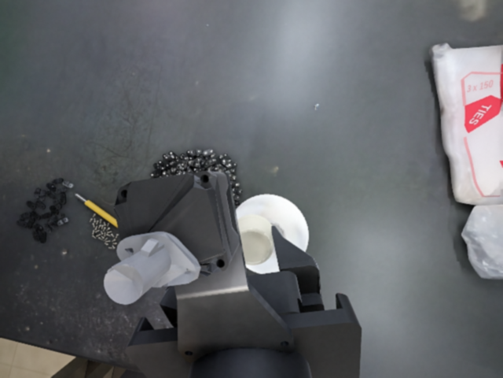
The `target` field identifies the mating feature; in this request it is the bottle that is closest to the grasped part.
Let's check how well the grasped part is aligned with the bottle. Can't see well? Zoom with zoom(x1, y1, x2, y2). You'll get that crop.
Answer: zoom(210, 190, 310, 290)
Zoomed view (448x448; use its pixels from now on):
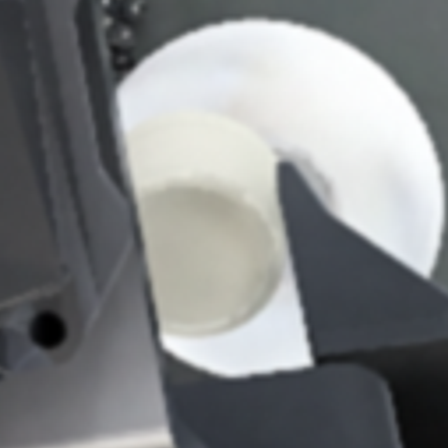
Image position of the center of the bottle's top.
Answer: (271, 214)
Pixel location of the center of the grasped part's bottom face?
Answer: (193, 194)
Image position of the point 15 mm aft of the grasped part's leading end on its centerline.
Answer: (189, 231)
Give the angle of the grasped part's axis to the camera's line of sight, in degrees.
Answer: 29
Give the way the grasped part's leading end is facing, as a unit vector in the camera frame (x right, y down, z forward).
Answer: [0.05, -0.29, 0.95]
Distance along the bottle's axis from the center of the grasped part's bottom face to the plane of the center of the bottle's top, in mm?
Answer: Can't tell exactly from nearly end-on: roughly 0 to 21 mm. A side view would help.
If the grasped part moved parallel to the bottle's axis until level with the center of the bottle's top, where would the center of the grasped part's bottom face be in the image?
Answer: (194, 189)
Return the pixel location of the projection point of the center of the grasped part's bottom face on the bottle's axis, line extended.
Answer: (273, 221)
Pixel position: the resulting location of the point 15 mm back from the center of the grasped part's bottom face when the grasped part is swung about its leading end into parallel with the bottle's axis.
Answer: (190, 203)
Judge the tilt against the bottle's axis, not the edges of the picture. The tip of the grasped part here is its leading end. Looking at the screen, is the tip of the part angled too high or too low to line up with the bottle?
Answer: Too high
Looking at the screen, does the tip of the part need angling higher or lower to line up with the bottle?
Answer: Lower
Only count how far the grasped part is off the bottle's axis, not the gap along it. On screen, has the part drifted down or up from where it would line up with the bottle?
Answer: Up
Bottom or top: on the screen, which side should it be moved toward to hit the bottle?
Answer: bottom
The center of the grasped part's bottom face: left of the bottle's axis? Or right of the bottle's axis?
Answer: left
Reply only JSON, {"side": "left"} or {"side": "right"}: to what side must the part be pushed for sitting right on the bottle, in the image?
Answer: {"side": "right"}
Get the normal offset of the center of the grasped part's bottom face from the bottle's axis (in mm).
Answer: 17.8
